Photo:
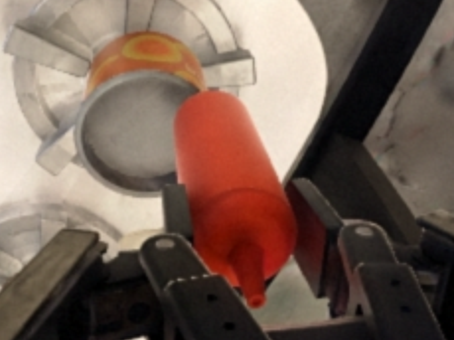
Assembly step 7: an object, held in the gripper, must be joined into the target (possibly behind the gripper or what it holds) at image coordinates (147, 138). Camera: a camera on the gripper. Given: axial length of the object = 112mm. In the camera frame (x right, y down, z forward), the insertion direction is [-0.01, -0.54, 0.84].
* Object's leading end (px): [212, 126]
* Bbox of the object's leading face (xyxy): [173, 89, 250, 160]
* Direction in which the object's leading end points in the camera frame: [0.02, -0.48, 0.88]
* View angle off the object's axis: 25°
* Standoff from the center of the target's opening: 0.61 cm
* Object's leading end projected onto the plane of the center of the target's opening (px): [210, 119]
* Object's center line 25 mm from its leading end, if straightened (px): [220, 155]
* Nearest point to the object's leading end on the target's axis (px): [147, 145]
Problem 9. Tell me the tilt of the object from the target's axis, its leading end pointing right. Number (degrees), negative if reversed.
1
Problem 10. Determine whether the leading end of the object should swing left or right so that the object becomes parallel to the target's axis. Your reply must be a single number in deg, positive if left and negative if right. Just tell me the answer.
1
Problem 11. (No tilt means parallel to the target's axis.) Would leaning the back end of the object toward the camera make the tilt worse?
Yes
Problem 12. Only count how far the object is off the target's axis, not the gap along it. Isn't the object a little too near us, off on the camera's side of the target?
Yes
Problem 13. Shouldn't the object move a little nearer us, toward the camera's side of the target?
No
